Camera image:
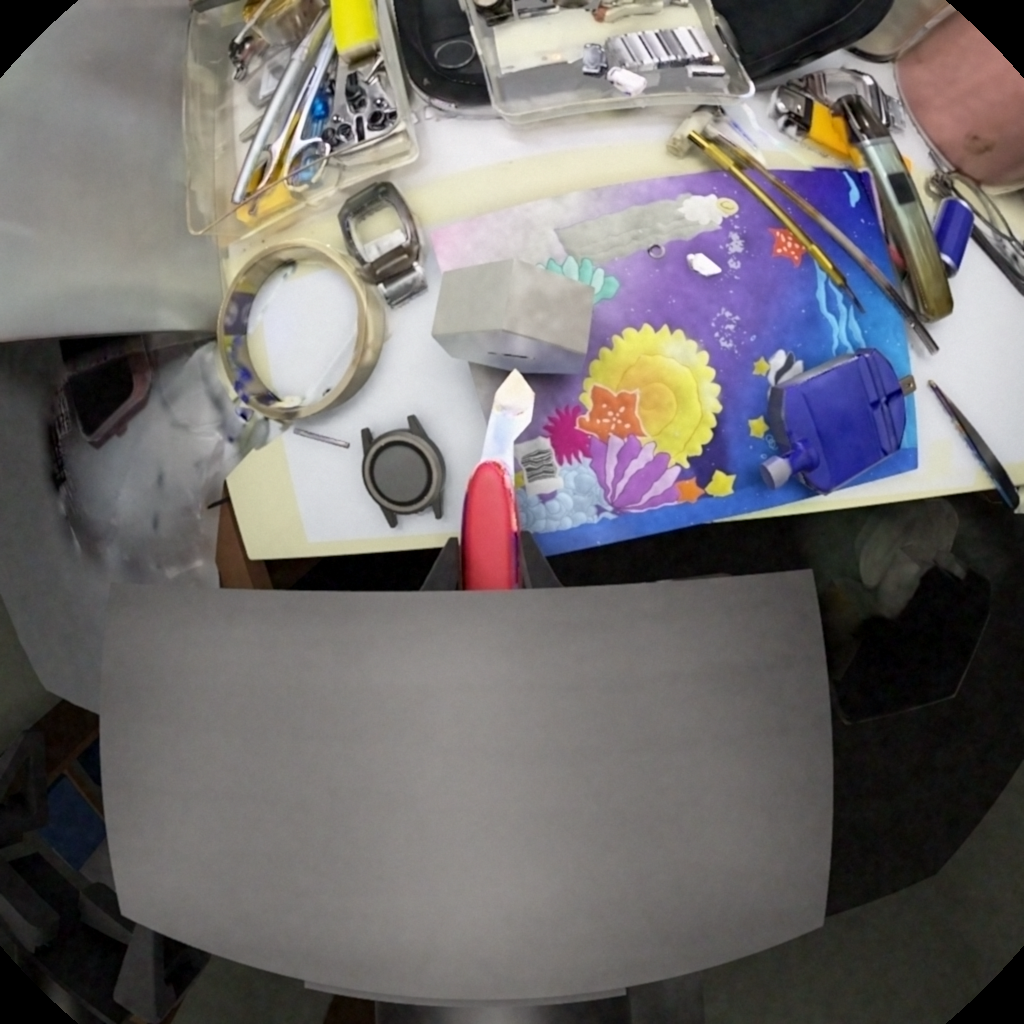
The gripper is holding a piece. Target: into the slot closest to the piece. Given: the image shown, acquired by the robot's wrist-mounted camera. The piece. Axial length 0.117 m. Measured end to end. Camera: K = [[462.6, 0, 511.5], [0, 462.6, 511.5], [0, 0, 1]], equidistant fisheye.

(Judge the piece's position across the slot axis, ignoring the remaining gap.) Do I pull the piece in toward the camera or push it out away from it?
Pull it in toward the camera, 4.8 mm.
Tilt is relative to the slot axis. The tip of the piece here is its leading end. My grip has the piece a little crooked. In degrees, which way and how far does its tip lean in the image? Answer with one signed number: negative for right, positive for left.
5°
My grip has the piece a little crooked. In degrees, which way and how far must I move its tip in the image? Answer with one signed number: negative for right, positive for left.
-5°
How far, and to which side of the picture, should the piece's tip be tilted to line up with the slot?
5° to the right
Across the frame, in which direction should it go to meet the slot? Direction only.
left
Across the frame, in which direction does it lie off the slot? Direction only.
right
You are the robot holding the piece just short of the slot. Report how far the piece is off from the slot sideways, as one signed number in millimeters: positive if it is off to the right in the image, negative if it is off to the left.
+2.2 mm
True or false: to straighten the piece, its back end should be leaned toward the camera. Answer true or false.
true
